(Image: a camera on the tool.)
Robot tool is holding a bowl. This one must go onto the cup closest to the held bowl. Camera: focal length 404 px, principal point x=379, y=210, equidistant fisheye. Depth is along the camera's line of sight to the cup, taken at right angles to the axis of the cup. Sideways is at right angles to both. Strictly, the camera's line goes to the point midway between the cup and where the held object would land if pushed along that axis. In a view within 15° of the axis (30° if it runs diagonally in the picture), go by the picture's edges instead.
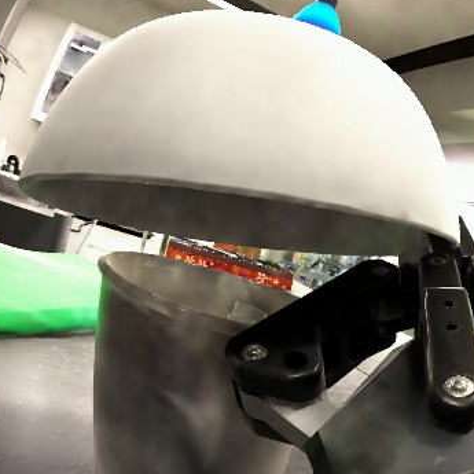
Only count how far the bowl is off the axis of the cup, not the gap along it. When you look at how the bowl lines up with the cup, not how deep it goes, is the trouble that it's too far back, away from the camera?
Yes

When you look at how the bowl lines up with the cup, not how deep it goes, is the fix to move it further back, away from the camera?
No

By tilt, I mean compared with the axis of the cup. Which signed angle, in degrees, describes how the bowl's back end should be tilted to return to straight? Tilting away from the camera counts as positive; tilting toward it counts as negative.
-7°

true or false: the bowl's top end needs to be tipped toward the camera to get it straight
true

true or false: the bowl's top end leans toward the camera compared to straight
false

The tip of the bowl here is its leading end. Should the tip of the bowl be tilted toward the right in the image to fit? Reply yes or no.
no
